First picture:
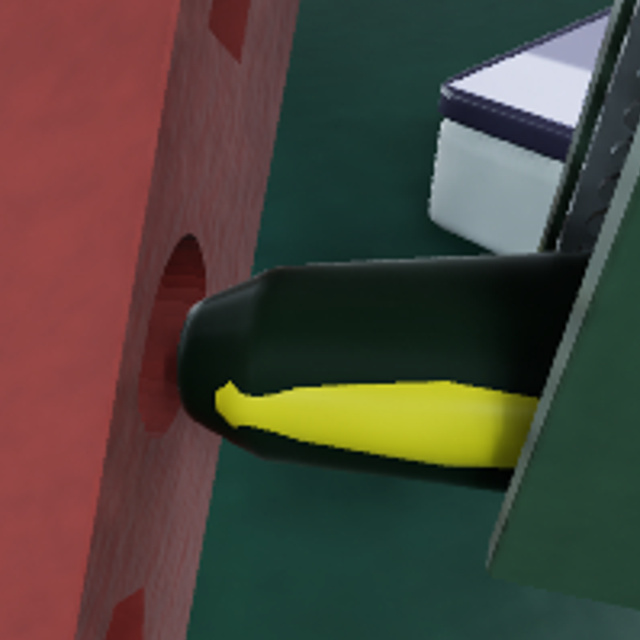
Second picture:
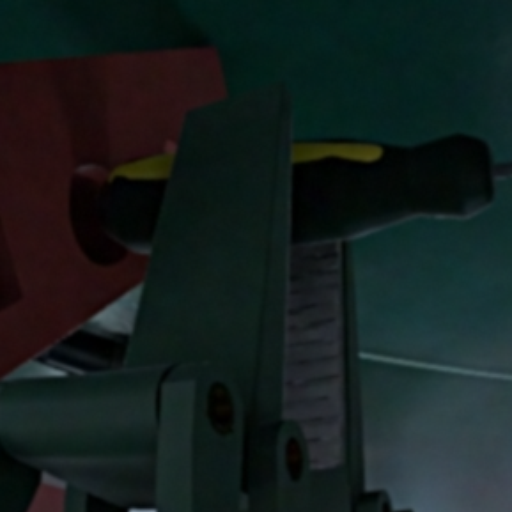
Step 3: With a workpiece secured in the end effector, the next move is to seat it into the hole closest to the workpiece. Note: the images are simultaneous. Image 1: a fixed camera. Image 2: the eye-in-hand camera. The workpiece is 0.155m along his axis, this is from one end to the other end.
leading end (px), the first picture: [182, 360]
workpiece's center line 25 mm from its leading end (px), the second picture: [192, 202]
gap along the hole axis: 1.1 mm
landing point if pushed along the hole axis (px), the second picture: [105, 208]
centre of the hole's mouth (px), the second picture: [100, 215]
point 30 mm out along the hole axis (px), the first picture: [475, 375]
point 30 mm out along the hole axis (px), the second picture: [207, 198]

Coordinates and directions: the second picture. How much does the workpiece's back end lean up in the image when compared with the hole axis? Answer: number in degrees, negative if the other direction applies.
-4

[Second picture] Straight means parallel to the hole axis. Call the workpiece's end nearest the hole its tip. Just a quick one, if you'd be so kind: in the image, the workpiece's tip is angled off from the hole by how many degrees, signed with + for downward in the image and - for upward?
-4°
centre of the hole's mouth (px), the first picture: [174, 338]
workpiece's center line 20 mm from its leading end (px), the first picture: [374, 368]

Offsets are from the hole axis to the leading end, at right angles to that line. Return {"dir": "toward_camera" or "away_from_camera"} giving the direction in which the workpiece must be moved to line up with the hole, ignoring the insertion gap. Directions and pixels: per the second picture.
{"dir": "toward_camera"}
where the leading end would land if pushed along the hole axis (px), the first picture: [173, 358]

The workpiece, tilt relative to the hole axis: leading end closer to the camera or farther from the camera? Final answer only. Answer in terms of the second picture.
farther
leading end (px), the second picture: [108, 207]

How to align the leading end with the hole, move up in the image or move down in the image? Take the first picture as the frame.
up

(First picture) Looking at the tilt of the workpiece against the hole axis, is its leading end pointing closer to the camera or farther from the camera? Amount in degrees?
4 deg farther
